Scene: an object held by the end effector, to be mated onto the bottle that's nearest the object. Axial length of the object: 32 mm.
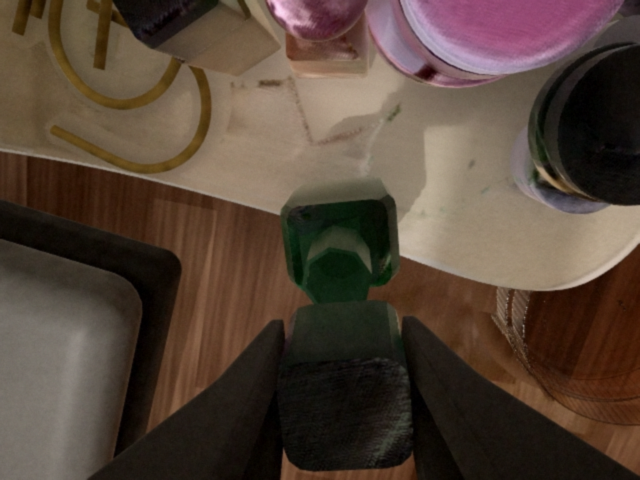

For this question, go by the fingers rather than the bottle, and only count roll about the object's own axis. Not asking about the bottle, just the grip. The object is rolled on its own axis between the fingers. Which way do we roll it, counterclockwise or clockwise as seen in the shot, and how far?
Clockwise, 3°

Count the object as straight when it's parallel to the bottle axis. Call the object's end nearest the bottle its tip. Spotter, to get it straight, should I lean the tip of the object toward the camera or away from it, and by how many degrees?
Toward the camera, 4°

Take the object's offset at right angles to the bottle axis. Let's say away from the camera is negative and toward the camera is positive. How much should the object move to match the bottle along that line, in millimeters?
+9.7 mm

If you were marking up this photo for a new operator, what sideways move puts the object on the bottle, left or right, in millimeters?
Left, 4.3 mm

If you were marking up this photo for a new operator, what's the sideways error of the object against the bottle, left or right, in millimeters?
Right, 4.3 mm
